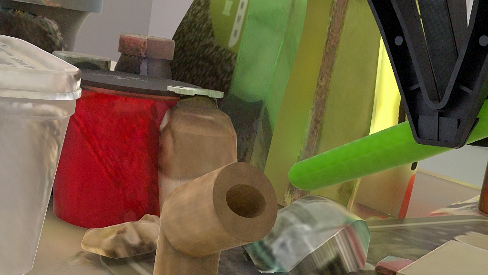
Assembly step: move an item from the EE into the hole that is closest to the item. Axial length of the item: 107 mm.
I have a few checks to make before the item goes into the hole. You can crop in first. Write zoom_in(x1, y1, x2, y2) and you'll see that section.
zoom_in(170, 15, 430, 275)
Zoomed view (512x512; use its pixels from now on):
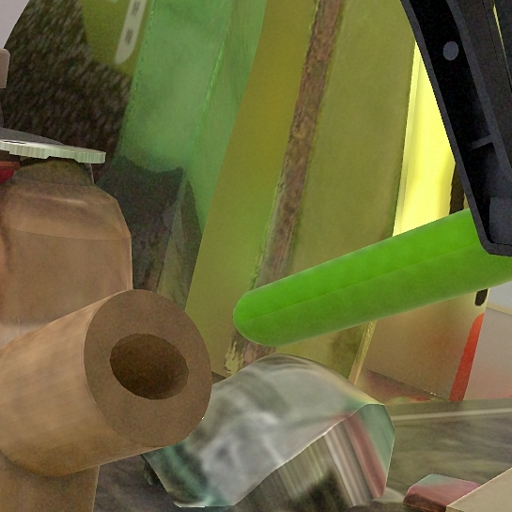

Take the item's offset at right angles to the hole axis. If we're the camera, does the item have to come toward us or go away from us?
toward us

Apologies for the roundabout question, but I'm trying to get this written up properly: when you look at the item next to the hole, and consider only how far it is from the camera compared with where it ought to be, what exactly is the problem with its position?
It's too far from the camera

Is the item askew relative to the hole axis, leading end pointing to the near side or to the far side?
near side

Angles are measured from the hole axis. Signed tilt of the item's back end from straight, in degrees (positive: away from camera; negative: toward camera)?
+5°
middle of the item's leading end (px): (256, 322)
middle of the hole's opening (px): (149, 366)
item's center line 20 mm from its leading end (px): (341, 294)
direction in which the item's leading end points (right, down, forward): [-0.66, 0.28, 0.70]
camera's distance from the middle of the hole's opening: 25.5 cm
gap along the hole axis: 24.1 mm
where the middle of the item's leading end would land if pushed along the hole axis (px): (174, 352)
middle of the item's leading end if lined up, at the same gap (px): (230, 337)
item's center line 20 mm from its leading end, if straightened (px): (333, 294)
